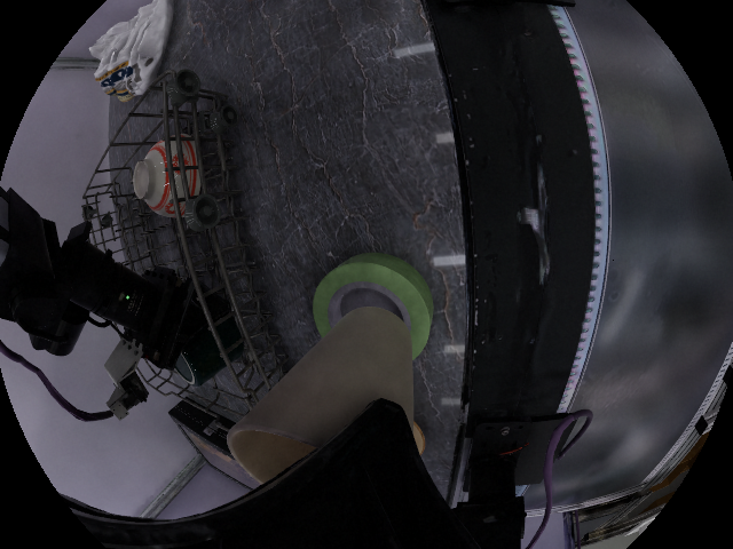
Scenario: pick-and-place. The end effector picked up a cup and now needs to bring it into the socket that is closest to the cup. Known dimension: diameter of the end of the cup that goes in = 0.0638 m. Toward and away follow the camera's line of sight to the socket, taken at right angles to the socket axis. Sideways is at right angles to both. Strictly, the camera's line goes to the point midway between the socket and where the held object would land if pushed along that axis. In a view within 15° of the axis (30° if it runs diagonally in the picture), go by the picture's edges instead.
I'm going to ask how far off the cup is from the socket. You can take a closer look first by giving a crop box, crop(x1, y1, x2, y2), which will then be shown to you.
crop(250, 240, 490, 480)
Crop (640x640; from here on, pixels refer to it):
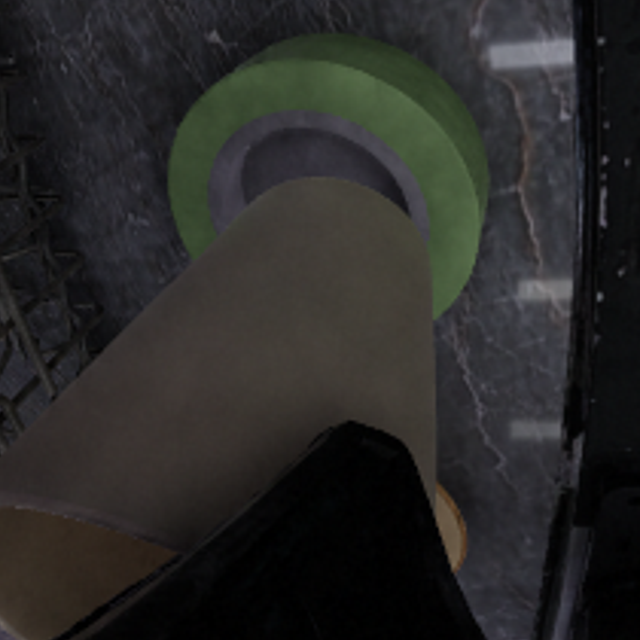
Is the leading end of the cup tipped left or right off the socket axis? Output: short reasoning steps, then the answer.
Leading end at [331, 263]
50 mm back along its center line: [287, 373]
If it were straight, that would be at [271, 370]
The difference has a component of 15.0 px right
At about 4.1 px/mm, that's 15.0 / 4.1 = 3.7 mm
Its tail end leans asin(3.7 / 50) = 4° that way, so its leading end points left
=> left
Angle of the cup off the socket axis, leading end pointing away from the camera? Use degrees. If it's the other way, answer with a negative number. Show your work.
Leading end at [331, 263]
50 mm back along its center line: [287, 373]
If it were straight, that would be at [271, 370]
The difference has a component of 5.5 px closer to the camera
At about 2.72 px/mm, that's 5.5 / 2.72 = 2.0 mm
Its tail end leans asin(2.0 / 50) = 2° that way, so its leading end points farther from the camera
=> 2
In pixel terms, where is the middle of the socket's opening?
[313, 219]
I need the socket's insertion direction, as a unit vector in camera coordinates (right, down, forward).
[0.31, -0.33, 0.89]
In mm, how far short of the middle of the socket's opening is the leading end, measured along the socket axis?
18.0 mm
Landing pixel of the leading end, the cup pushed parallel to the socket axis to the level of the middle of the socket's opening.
[347, 233]
